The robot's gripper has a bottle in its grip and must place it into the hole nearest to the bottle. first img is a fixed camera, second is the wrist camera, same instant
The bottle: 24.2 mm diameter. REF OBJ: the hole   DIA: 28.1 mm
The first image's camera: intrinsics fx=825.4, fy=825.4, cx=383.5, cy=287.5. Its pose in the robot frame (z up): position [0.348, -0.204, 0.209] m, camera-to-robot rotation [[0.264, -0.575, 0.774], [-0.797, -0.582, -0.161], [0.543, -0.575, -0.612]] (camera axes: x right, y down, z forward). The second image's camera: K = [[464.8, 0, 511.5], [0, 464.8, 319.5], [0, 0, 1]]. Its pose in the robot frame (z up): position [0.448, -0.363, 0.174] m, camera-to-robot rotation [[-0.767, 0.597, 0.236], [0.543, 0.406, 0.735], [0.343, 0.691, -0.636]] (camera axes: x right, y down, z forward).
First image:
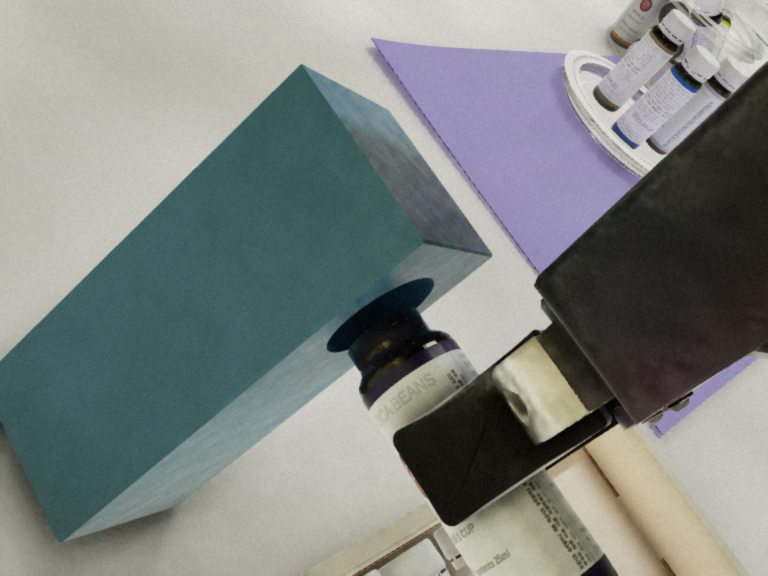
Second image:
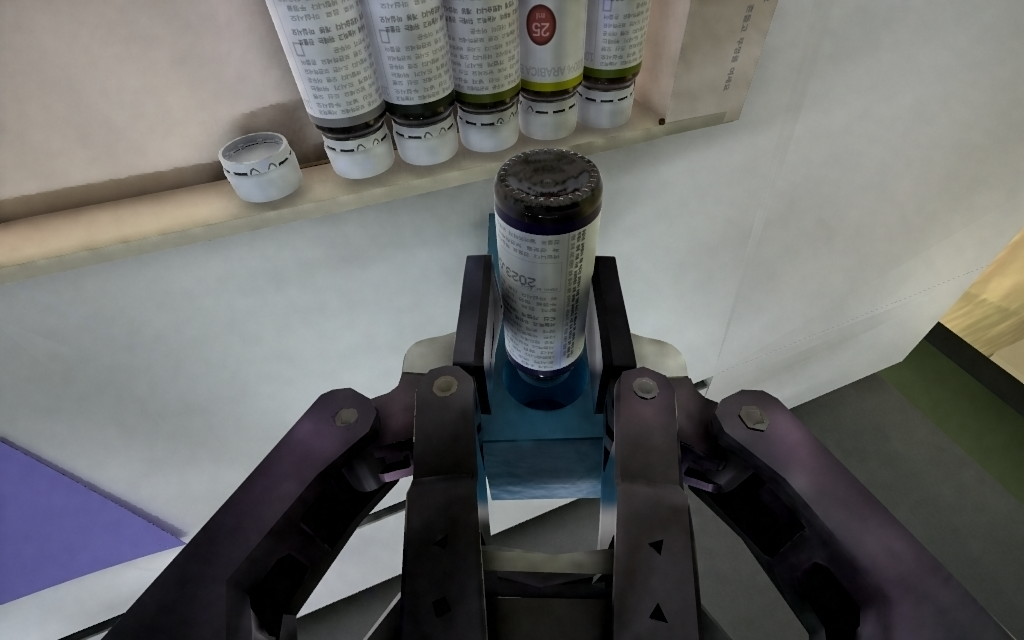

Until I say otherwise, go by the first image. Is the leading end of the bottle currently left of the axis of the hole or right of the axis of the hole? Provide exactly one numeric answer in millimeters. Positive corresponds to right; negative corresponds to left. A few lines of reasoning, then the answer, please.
Leading end at x=382, y=332, hole at x=381, y=316
Gap along the axis ≈ 3.0 mm
Pushed straight in, it lands at x=375, y=321
Its miss has a component of 7.5 px left
Scale that way ≈ 4.5 px/mm
Offset = 7.5 / 4.5 = 1.7 mm
So: -1.7
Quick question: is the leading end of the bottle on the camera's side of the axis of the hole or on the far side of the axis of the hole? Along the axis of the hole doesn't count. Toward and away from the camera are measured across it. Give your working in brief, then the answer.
The first image: leading end at x=382, y=332, hole at x=381, y=316
The second image: leading end at x=543, y=363, hole at x=545, y=373
Let g be the gap along the axis, d the offset away from the first image's camera, and s the offset to the right in the first image
s ≈ -1.7 mm
In the first image it looks 3.2 mm out along the axis: 0.97 g + 0.25 d = 3.2
In the second image it looks -0.5 mm across the axis (right is positive): -0.95 d - 0.31 s = -0.5
Solving: g = 3.0 mm, d = 1.1 mm
So: Far side
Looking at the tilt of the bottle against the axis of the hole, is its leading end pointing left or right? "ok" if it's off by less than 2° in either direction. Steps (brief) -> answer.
Leading end at x=382, y=332
50 mm back along its center line: x=515, y=528
If it were straight, that would be at x=511, y=530
The difference has a component of 3.7 px right
At about 4.89 px/mm, that's 3.7 / 4.89 = 0.8 mm
Its tail end leans asin(0.8 / 50) = 1° that way, so its leading end points left
So: ok
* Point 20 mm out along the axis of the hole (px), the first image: x=430, y=391
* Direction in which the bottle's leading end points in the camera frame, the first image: [-0.54, -0.79, 0.29]
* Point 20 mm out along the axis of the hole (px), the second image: x=545, y=334
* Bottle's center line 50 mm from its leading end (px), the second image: x=546, y=246
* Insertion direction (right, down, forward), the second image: [0.05, 0.66, 0.75]
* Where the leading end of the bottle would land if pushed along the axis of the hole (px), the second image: x=543, y=368
